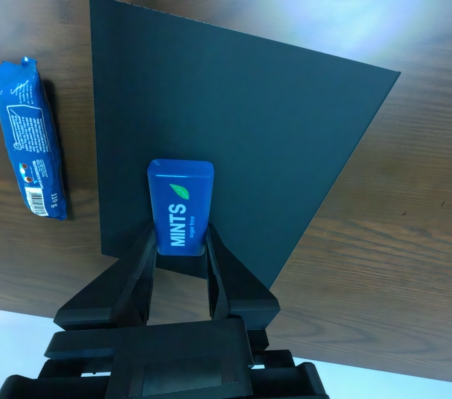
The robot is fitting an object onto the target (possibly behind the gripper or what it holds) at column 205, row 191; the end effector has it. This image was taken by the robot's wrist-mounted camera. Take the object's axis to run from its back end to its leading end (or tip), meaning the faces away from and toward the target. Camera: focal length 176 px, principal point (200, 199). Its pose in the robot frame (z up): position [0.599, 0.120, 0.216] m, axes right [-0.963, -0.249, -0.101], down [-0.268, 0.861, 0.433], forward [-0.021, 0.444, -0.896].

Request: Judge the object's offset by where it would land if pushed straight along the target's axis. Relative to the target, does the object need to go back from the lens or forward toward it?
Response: Forward toward the lens, 12.4 mm.
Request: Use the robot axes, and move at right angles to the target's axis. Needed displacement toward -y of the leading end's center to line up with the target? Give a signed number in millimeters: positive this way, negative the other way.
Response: 11.8
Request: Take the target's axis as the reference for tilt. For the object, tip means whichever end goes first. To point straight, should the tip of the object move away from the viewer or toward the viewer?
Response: away
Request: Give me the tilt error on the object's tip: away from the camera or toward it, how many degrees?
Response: Toward the camera, 9.3°
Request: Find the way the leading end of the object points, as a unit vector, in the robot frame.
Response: [0.16, -0.17, -0.97]
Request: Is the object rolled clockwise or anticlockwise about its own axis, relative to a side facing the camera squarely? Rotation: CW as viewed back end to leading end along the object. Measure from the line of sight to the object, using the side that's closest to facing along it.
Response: anticlockwise
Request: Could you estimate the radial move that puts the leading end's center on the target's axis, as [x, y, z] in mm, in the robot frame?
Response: [-14.9, -11.8, 0.0]
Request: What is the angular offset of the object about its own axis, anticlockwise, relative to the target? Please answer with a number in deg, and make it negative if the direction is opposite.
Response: 8.2
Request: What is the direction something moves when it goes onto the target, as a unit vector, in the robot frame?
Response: [0.00, 0.00, -1.00]
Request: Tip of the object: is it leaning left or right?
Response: Left.
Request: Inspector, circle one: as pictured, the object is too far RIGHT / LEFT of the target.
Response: Left
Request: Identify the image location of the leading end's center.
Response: (182, 204)
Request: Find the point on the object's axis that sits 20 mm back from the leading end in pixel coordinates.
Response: (180, 222)
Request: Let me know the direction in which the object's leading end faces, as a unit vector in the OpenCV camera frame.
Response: [-0.02, -0.61, 0.79]
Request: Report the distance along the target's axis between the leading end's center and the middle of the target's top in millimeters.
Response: 10.3 mm
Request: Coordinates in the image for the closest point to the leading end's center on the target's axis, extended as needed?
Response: (204, 196)
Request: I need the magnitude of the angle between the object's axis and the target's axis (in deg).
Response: 13.5°
